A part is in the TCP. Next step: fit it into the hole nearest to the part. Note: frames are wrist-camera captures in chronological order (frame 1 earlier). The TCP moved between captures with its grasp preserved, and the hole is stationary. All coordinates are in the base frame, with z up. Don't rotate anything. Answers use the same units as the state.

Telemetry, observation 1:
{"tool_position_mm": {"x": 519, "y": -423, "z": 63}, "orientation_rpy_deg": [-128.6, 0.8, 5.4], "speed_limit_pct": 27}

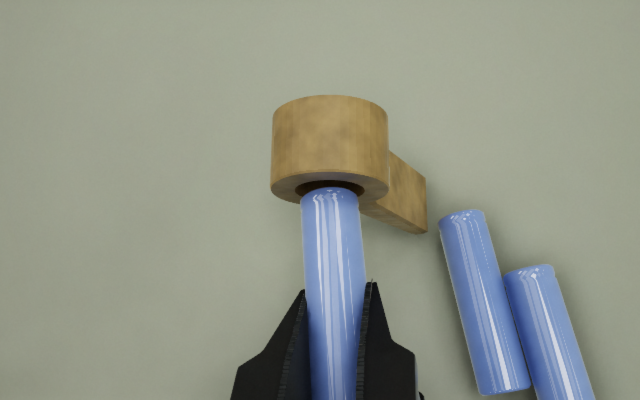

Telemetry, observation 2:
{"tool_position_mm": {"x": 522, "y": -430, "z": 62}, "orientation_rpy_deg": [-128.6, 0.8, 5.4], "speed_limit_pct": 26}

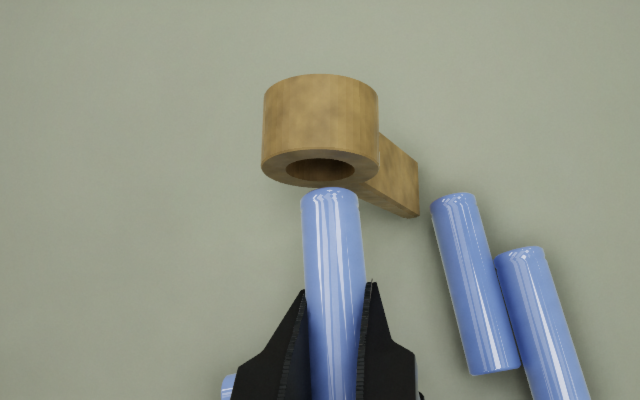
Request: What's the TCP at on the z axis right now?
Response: 62
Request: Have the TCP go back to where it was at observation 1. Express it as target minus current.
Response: {"x": -3, "y": 7, "z": 1}
